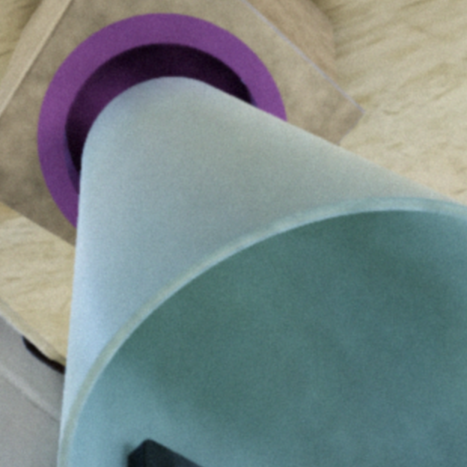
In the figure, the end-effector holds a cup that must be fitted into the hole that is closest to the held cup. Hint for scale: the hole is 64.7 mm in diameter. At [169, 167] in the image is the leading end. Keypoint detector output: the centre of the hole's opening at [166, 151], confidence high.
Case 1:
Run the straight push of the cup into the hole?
Not yet. Tilt the cup's rear end 7° left and 3° to the near side, pivoting on its leading end. Shift the cup 3 mm to the near side. Then guide it straight in.

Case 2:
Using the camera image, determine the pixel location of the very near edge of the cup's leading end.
[149, 78]

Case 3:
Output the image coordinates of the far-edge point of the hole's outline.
[186, 240]

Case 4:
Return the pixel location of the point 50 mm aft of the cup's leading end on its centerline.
[209, 237]

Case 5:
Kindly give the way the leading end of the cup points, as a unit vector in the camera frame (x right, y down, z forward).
[-0.27, -0.58, 0.77]

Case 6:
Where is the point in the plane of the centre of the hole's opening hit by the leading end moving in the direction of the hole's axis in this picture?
[168, 161]
